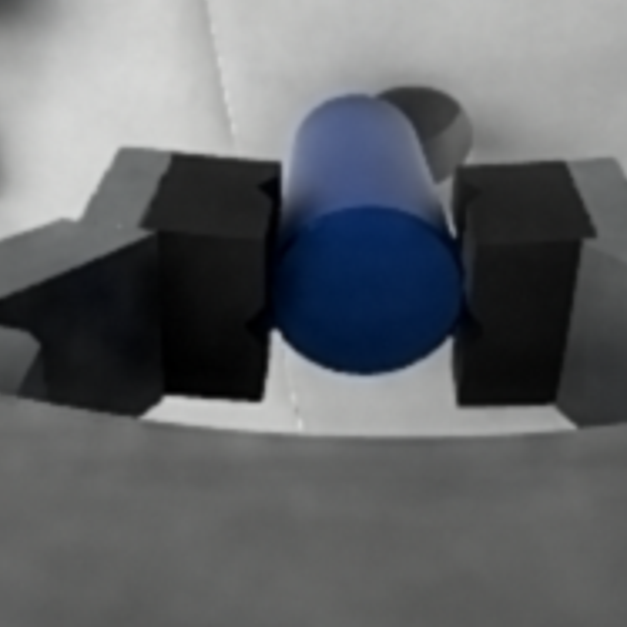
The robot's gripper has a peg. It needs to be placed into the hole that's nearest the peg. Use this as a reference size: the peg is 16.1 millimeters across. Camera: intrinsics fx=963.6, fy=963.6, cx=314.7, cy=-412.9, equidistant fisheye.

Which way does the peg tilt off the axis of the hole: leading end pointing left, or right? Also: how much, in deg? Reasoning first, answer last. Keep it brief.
Leading end at [355, 152]
30 mm back along its center line: [361, 224]
If it were straight, that would be at [351, 291]
The difference has a component of 12.4 px right
At about 10.1 px/mm, that's 12.4 / 10.1 = 1.2 mm
Its tail end leans asin(1.2 / 30) = 2° that way, so its leading end points left
Answer: Left, 2 degrees
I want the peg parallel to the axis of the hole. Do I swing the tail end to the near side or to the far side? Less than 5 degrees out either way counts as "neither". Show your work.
If it were straight, the peg would be seen about 30° from end-on
It's seen about 15° from end-on
Its tail end leans 30 - 15 = 15° to the near side, so its leading end points to the far side
Answer: Far side
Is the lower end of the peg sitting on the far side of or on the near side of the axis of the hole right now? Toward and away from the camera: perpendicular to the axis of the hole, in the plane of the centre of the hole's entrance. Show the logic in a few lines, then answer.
Leading end at [355, 152], hole at [410, 140]
Gap along the axis ≈ 5.8 mm
Pushed straight in, it lands at [356, 131]
Its miss has a component of 11.4 px to the near side
Scale that way ≈ 6.18 px/mm
Offset = 11.4 / 6.18 = 1.8 mm
Answer: Near side
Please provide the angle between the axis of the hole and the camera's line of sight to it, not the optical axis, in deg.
30 degrees
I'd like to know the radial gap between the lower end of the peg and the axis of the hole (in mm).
7.5 mm
